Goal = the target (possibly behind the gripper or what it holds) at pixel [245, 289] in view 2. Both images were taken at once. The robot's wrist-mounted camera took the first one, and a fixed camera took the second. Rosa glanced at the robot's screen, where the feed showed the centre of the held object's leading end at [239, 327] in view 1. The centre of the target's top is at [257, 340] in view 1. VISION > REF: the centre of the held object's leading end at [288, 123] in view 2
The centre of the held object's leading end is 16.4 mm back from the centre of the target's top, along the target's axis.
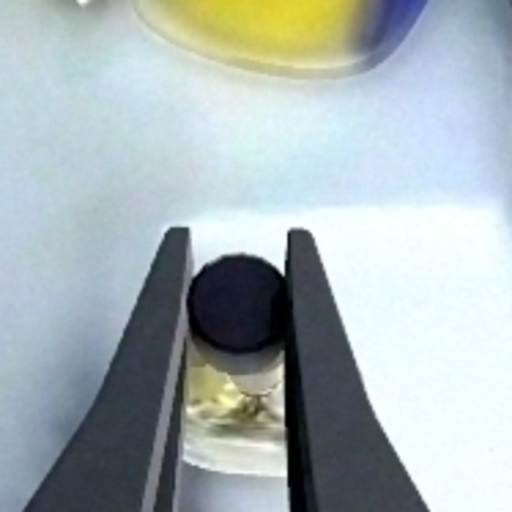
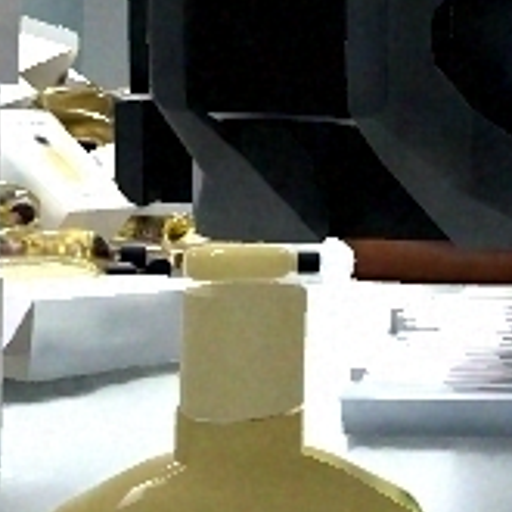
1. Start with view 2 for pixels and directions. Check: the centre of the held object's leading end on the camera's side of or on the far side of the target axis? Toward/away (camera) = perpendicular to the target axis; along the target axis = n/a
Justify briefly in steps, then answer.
View 2: leading end at [288, 123], target at [245, 289]
View 1: leading end at [239, 327], target at [257, 340]
Let g be the gap along the axis, d the offset away from view 2's camera, and s the offset to the right in view 2
s ≈ 3.6 mm
In view 2 it looks 16.5 mm out along the axis: 0.99 g + 0.14 d = 16.5
In view 1 it looks 1.9 mm out along the axis: 0.29 g - 0.91 d - 0.28 s = 1.9
Solving: g = 16.4 mm, d = 2.0 mm
=> far side
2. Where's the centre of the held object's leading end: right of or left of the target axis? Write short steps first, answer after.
Leading end at [288, 123], target at [245, 289]
Gap along the axis ≈ 16.4 mm
Pushed straight on, it lands at [283, 286]
Its miss has a component of 37.9 px right
Scale that way ≈ 10.65 px/mm
Offset = 37.9 / 10.65 = 3.6 mm
=> right
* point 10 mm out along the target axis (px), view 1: [257, 322]
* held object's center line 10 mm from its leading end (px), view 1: [239, 308]
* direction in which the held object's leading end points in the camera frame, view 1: [0.02, 0.47, 0.88]
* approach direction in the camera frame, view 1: [0.02, 0.51, 0.86]
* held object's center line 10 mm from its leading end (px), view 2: [292, 24]
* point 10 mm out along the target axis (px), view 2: [248, 187]
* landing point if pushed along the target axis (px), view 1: [240, 357]
